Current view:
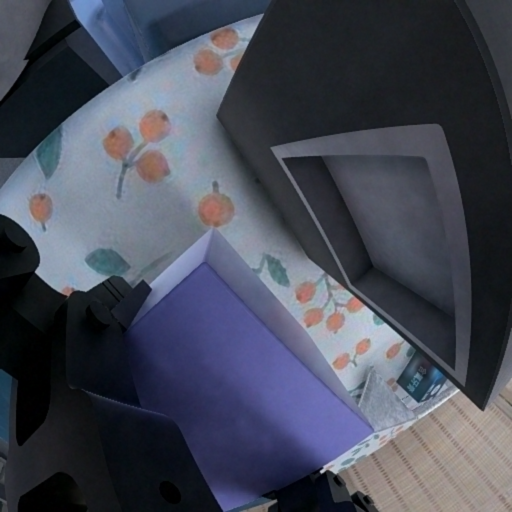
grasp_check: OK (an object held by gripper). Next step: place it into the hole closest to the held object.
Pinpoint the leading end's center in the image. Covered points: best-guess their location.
(283, 314)
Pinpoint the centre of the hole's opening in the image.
(370, 254)
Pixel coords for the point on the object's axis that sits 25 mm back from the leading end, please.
(227, 358)
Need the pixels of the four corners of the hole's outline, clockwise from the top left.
(281, 158), (424, 153), (455, 371), (351, 284)
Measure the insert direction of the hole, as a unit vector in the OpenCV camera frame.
[0.81, -0.58, 0.00]
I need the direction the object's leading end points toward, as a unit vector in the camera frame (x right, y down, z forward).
[0.76, -0.65, -0.02]
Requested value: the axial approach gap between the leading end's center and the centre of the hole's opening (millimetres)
36.7
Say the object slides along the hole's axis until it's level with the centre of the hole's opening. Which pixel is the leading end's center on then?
(366, 251)
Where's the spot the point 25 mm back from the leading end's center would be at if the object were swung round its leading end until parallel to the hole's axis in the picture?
(224, 354)
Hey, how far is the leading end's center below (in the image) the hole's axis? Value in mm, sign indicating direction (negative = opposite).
-1.5
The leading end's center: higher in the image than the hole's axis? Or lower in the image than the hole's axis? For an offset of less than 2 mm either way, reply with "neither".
neither
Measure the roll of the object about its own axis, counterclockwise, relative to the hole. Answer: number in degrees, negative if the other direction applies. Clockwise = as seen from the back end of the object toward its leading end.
+10
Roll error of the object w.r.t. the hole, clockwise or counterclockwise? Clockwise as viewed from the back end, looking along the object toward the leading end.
Counterclockwise
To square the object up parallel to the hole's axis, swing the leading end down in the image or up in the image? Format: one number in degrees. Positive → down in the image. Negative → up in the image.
+4
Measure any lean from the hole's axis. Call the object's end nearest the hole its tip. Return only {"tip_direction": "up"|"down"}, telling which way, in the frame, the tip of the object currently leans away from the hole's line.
{"tip_direction": "up"}
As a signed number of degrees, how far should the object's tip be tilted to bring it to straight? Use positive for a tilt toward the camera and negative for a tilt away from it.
-2°
